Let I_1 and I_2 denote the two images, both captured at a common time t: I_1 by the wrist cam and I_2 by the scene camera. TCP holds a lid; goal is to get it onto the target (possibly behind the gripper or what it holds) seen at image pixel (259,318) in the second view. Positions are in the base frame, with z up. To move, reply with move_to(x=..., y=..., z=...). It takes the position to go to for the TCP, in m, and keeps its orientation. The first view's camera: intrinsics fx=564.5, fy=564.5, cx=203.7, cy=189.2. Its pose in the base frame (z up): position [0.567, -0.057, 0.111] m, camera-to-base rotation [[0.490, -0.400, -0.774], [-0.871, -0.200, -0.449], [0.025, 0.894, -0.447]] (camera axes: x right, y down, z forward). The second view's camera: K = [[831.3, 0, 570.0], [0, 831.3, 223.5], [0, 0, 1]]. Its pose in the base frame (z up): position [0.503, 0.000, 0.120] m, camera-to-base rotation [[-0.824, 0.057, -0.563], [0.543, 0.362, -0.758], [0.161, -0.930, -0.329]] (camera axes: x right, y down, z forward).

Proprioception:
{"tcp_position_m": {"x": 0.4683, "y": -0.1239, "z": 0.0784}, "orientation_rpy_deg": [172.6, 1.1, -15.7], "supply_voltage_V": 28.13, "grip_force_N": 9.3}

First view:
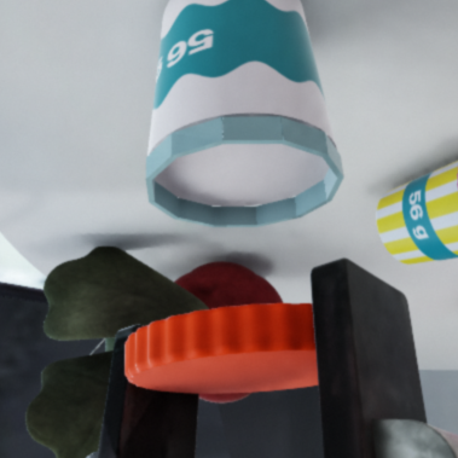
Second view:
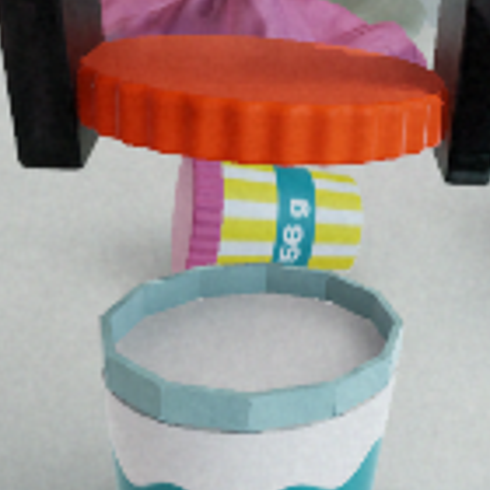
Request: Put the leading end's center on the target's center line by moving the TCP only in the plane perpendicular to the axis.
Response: move_to(x=0.4693, y=-0.1235, z=0.0784)
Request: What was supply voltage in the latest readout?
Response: 28.13 V
